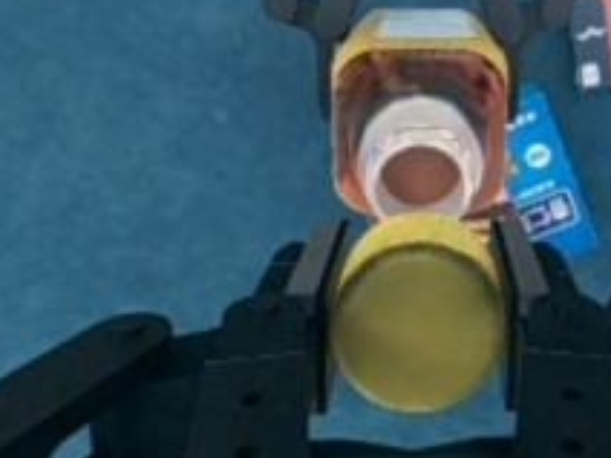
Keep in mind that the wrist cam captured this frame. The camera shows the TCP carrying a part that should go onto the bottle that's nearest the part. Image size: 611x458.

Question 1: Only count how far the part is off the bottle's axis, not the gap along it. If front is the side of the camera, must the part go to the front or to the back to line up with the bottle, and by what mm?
To the front, 9.5 mm.
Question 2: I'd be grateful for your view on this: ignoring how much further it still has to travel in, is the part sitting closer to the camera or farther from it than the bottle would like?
farther
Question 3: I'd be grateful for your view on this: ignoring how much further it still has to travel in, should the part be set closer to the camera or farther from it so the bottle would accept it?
closer
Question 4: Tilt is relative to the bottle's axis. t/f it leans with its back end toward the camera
true
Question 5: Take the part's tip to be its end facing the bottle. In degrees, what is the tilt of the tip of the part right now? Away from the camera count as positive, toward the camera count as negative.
+4°
